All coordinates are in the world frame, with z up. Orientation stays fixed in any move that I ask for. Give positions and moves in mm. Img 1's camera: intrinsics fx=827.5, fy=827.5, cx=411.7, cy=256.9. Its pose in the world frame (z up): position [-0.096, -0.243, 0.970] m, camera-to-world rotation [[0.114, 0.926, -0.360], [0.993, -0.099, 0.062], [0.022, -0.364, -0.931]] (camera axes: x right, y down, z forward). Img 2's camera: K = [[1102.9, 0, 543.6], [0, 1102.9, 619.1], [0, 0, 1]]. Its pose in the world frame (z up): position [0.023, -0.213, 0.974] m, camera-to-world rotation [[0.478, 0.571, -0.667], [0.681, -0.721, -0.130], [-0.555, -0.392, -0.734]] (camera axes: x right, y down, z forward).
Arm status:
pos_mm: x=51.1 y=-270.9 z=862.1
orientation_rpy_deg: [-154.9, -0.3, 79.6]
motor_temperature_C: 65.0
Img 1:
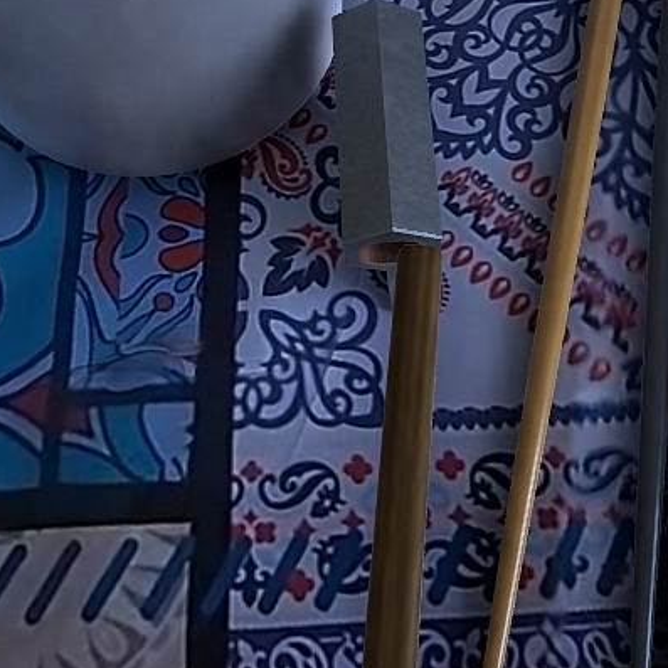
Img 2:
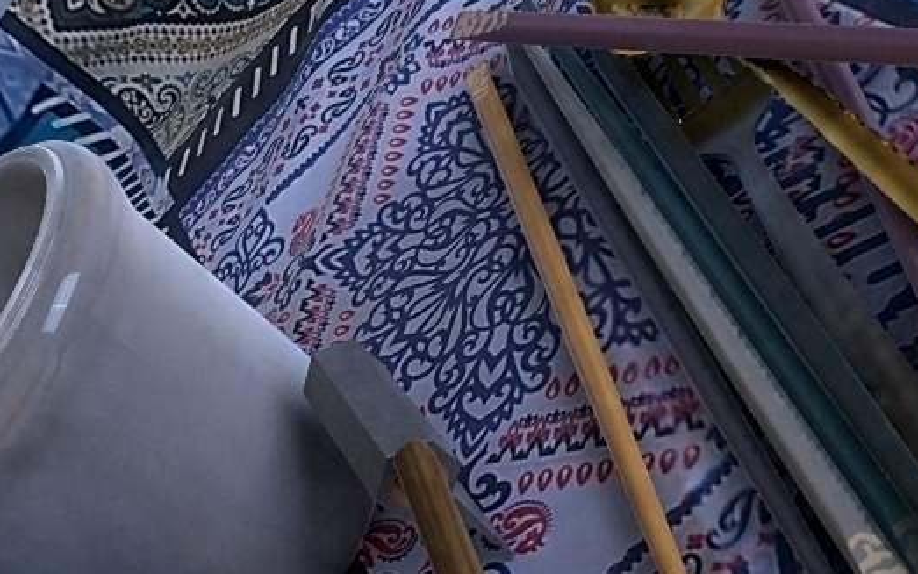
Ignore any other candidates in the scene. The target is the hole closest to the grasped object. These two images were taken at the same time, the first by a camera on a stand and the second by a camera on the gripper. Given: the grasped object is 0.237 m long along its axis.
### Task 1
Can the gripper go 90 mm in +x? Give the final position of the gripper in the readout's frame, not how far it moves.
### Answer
x=141.1 y=-270.9 z=862.1
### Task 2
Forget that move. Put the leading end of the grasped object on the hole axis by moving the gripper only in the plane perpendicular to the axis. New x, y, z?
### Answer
x=50.9 y=-275.1 z=854.0
